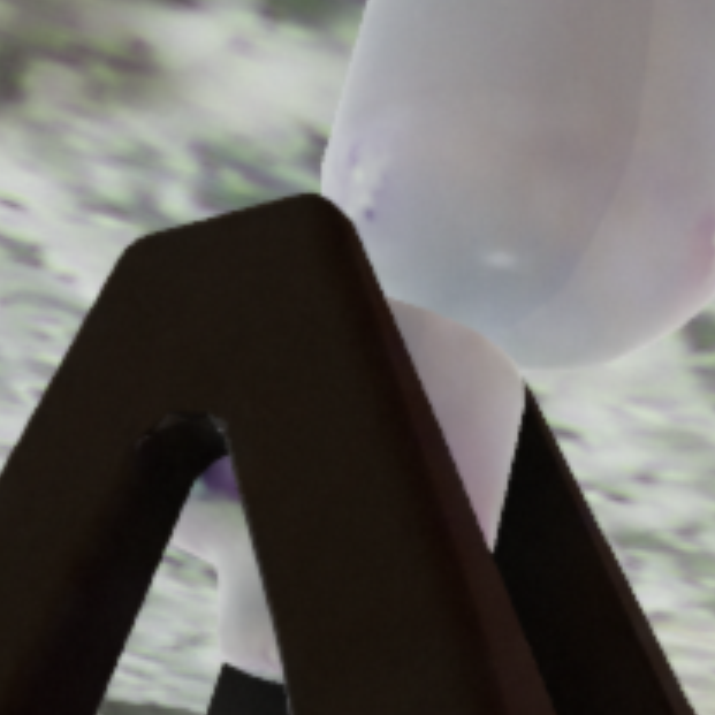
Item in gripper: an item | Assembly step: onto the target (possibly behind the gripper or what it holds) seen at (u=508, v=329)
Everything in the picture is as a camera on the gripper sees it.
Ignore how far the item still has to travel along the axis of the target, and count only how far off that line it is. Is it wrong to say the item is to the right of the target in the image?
Yes
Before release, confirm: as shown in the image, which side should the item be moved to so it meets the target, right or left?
Right
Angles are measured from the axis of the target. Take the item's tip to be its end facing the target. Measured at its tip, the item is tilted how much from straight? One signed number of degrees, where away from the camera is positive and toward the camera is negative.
-5°
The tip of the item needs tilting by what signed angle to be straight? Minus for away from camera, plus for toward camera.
-5°
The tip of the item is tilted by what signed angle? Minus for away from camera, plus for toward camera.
+5°
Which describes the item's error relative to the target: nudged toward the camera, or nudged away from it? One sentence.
It's nudged toward the camera.
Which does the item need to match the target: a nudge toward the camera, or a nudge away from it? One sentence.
It needs a nudge away from the camera.
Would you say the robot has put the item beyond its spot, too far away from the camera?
No
